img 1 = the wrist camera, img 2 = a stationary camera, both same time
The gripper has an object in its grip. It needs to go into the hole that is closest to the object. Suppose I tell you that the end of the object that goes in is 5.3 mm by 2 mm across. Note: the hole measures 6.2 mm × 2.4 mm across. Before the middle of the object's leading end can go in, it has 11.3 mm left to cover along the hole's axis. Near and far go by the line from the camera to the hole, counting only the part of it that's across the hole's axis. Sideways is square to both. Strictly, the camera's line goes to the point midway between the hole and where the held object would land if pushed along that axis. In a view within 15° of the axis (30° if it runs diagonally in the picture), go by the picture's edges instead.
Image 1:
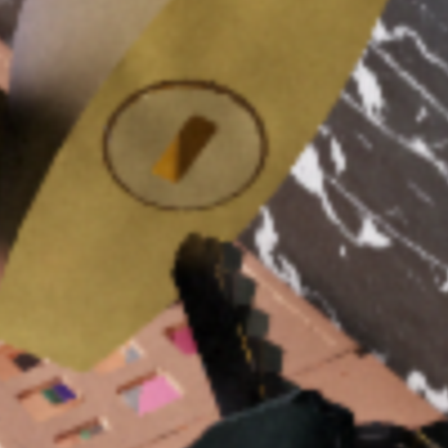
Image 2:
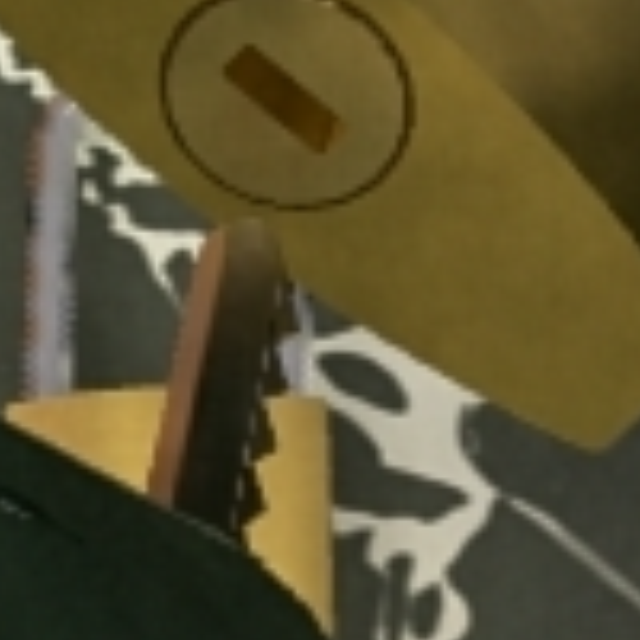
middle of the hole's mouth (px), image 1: [185, 149]
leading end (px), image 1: [192, 244]
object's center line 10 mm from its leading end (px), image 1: [226, 334]
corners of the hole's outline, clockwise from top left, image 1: [192, 111], [221, 124], [178, 185], [149, 173]
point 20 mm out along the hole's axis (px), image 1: [190, 336]
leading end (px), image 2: [251, 231]
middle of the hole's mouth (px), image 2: [285, 100]
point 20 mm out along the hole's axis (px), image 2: [204, 328]
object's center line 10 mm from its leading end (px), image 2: [218, 394]
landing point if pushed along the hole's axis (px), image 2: [294, 108]
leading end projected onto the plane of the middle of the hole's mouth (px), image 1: [189, 143]

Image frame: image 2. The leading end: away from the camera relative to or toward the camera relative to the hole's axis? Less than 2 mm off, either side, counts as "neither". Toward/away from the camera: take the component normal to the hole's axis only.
neither

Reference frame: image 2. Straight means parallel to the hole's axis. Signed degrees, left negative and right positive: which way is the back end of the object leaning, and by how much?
+5°

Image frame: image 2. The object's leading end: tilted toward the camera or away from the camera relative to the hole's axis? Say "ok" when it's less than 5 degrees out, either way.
toward

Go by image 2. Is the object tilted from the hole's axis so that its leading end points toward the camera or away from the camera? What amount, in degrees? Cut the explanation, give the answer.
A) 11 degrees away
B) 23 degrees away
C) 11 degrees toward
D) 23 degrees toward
C
